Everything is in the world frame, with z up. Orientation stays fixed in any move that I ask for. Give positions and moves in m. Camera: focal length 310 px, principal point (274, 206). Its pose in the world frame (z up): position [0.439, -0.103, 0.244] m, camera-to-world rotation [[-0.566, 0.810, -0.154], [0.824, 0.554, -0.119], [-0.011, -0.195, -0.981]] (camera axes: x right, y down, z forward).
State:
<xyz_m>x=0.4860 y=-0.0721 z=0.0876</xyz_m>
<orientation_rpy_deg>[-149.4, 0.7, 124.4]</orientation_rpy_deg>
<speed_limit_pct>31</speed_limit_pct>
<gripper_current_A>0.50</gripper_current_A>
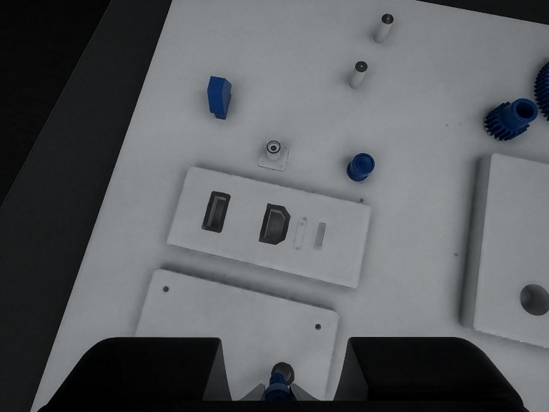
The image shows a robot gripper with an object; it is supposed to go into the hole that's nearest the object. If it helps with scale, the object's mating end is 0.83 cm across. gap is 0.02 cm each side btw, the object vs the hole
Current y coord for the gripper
-0.0721
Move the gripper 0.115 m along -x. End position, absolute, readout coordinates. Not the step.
x=0.3710 y=-0.0721 z=0.0876
